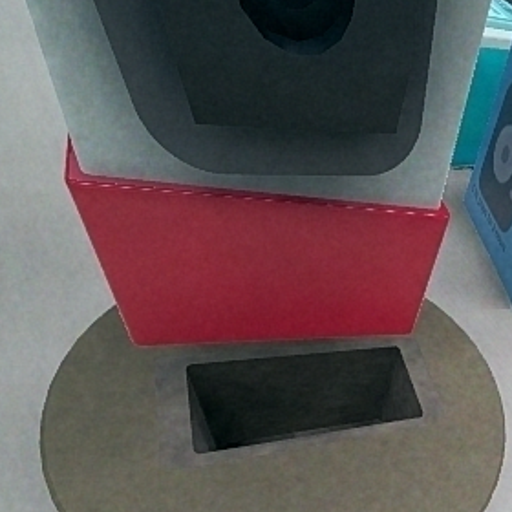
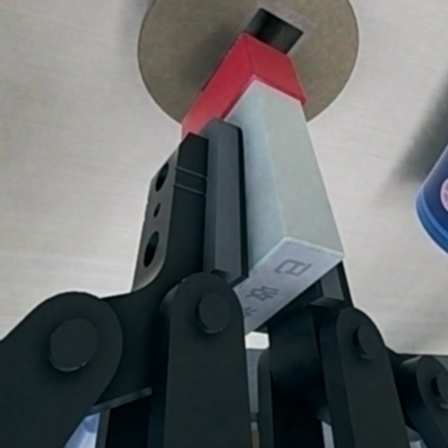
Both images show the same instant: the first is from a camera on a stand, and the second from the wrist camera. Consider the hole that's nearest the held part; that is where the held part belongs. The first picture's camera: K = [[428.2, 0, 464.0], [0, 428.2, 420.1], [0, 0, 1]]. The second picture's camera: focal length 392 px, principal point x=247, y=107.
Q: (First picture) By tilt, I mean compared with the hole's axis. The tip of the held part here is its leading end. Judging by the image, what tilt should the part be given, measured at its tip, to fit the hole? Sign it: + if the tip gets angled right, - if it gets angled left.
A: 2°
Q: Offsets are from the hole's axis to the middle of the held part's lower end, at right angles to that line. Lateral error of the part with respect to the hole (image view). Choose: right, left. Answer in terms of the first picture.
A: Left
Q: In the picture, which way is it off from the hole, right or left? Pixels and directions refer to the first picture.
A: left
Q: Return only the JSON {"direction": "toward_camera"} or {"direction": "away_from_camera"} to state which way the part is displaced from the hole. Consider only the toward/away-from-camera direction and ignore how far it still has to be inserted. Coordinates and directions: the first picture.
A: {"direction": "away_from_camera"}
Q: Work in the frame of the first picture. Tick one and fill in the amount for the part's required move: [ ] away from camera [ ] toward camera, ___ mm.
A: Toward camera, 6 mm
